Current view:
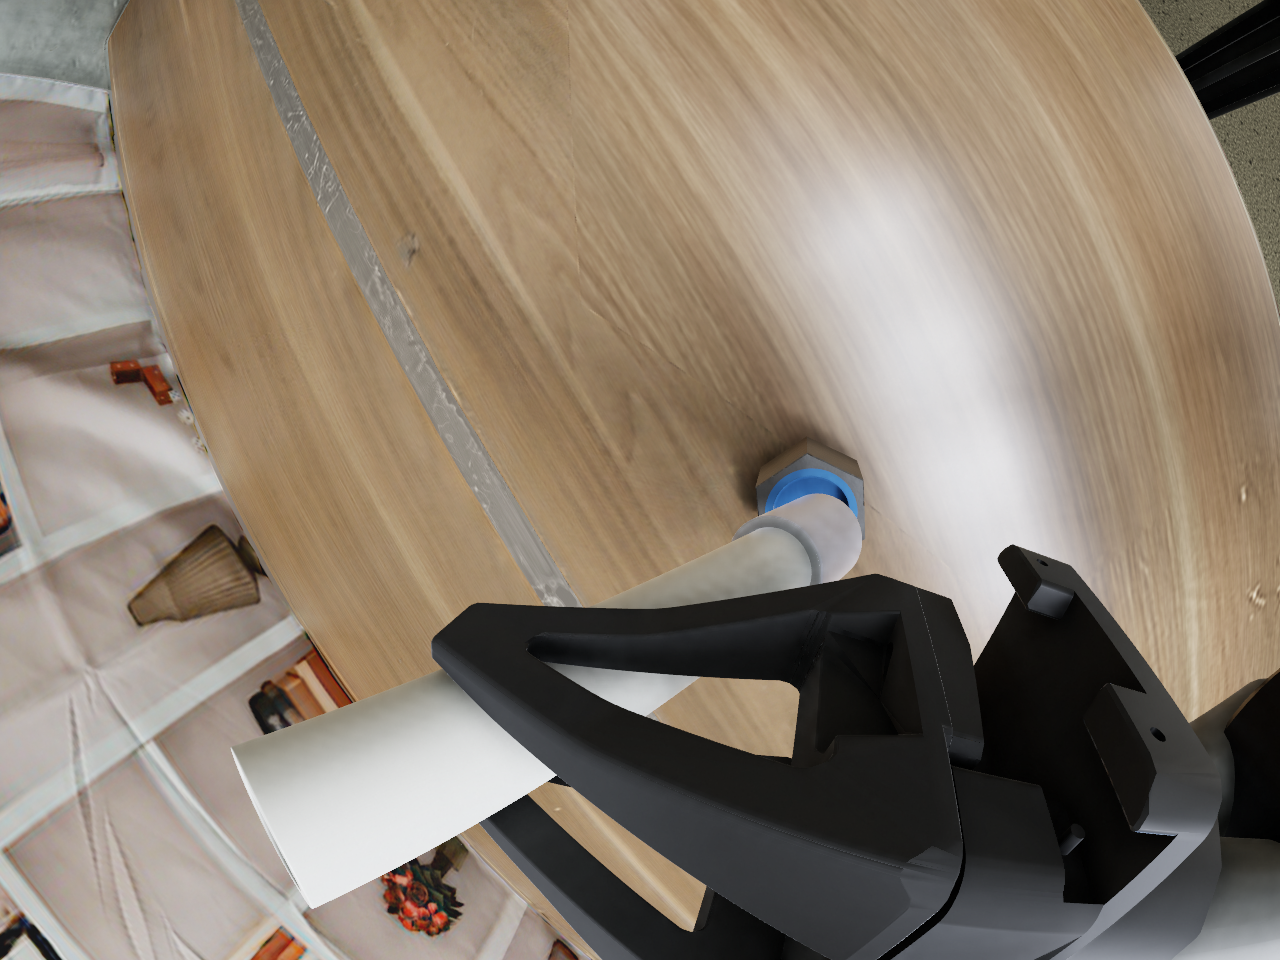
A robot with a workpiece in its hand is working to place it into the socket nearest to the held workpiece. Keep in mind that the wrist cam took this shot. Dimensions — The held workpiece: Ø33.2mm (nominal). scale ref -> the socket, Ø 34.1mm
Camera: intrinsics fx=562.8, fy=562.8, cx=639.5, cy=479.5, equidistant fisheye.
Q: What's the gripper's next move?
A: Swing the workpiece's tail end 22° to the right and 9° away from the viewer, pivoting on its leading end. Move the workpiece 3.7 mm to the left and 4.0 mm away from the viewer. Then push it straight in.
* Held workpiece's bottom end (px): (821, 536)
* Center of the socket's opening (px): (811, 513)
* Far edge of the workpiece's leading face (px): (819, 578)
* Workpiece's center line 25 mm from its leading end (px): (794, 554)
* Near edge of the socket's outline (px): (809, 476)
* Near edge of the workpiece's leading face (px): (822, 492)
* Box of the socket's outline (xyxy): [772, 476, 849, 549]
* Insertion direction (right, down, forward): [0.28, -0.29, 0.92]
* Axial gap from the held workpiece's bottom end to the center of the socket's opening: 36.2 mm
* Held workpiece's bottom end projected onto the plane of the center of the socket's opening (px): (819, 504)
